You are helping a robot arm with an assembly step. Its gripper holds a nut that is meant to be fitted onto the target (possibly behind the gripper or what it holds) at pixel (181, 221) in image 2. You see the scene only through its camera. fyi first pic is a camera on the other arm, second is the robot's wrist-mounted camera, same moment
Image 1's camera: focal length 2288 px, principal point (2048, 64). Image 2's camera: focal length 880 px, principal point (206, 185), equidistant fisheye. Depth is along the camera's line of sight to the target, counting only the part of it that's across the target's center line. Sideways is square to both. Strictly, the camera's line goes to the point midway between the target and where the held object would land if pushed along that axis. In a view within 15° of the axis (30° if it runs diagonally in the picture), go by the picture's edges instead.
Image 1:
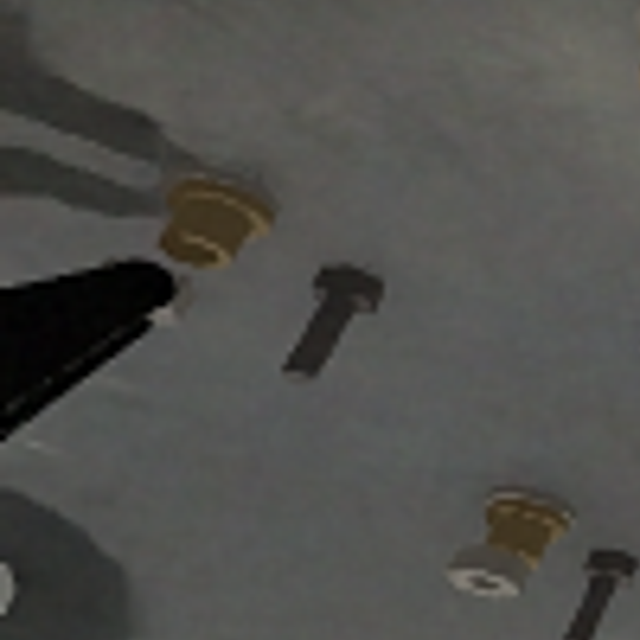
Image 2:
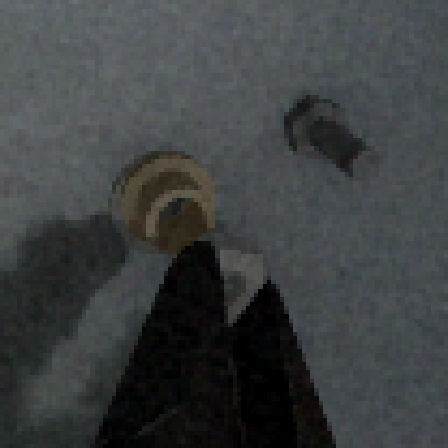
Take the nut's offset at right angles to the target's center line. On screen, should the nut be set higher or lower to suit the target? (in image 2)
higher
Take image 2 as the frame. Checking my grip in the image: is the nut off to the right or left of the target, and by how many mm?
Right, 3.9 mm
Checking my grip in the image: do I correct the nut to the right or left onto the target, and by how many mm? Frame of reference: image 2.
Left, 3.9 mm
